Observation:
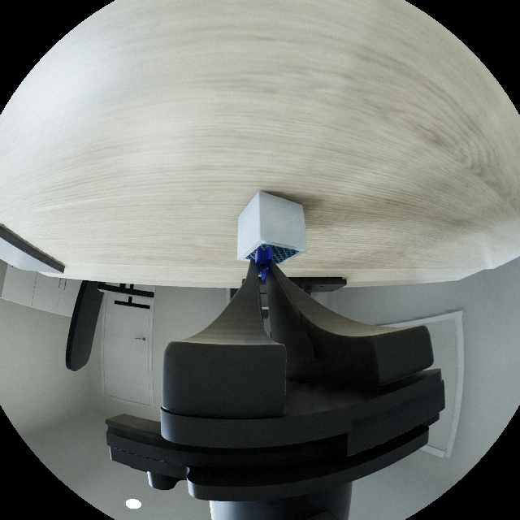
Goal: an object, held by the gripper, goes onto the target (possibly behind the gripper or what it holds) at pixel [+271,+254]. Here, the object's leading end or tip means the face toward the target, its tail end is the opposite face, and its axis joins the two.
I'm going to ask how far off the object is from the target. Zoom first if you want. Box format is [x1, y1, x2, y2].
[150, 160, 330, 340]
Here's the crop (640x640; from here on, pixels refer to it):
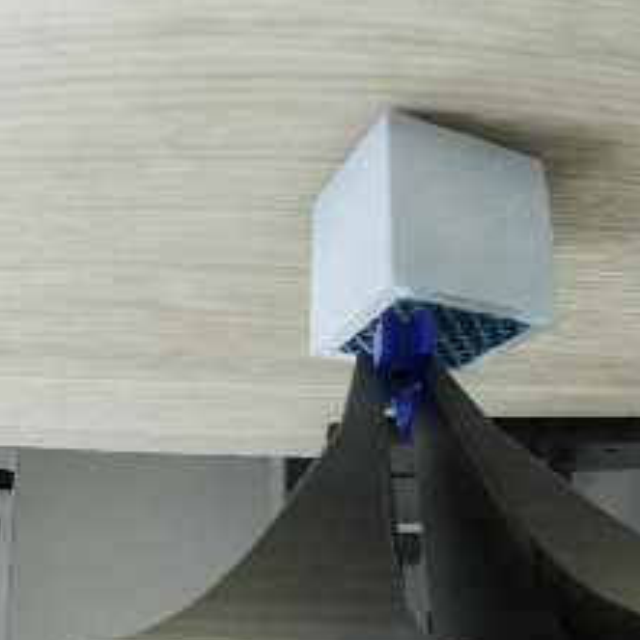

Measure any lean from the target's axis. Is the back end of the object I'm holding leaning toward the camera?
Yes.

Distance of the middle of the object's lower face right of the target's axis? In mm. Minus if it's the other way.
-8.2

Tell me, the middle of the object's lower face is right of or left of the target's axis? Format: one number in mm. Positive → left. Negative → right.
8.2
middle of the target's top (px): x=431, y=338
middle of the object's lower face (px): x=392, y=357
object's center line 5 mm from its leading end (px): x=392, y=381
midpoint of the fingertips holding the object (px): x=390, y=363
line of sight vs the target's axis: 68.5°
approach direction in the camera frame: [-0.02, -0.94, 0.35]
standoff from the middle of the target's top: 4.3 mm
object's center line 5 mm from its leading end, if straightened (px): x=392, y=381
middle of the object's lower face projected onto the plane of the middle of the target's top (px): x=391, y=337
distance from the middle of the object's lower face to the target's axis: 8.2 mm
